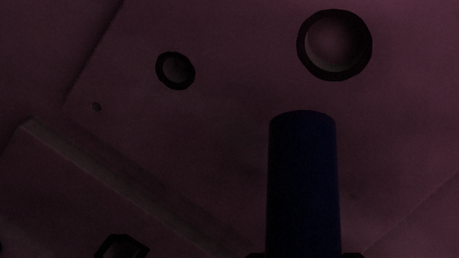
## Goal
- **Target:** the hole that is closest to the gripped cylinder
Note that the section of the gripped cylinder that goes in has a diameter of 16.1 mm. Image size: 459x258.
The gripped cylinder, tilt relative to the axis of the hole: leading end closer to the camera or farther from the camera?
closer

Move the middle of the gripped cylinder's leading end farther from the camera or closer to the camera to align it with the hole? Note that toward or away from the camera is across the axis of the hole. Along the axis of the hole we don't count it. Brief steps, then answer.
Leading end at (302, 123), hole at (333, 45)
Gap along the axis ≈ 29.4 mm
Pushed straight in, it lands at (316, 75)
Its miss has a component of 33.2 px farther from the camera
Scale that way ≈ 3.2 px/mm
Offset = 33.2 / 3.2 = 10.4 mm
Answer: closer

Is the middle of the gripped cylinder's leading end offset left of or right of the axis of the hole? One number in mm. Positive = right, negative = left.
-2.5

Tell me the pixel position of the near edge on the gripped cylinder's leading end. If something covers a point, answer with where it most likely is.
(312, 109)

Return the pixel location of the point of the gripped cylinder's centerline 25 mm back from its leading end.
(303, 231)

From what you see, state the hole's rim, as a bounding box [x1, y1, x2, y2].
[304, 16, 364, 72]

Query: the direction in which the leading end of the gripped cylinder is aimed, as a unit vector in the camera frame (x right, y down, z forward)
[-0.01, -0.86, 0.51]
